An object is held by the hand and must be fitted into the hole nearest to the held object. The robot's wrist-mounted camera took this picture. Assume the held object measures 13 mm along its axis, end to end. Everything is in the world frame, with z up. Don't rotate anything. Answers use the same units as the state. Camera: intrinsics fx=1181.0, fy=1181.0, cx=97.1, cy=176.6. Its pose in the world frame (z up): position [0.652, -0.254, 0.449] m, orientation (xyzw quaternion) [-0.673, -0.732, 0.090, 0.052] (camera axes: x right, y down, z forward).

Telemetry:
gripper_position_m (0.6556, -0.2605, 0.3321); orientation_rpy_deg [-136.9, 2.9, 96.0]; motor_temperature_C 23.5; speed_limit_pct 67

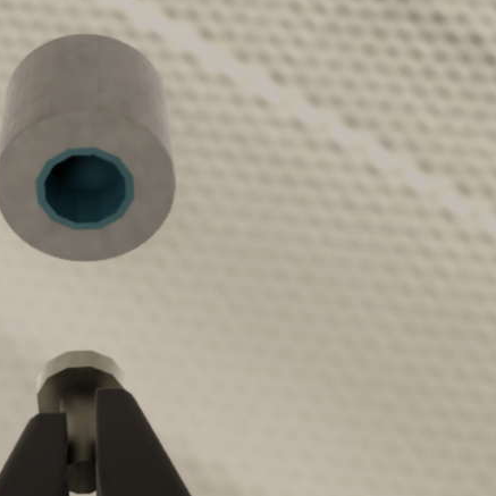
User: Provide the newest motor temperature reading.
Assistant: 23.5 C
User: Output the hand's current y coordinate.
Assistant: -0.2605
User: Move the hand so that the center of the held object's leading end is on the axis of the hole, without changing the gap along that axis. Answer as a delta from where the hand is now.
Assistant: (-0.0018, 0.0002, 0.0017)
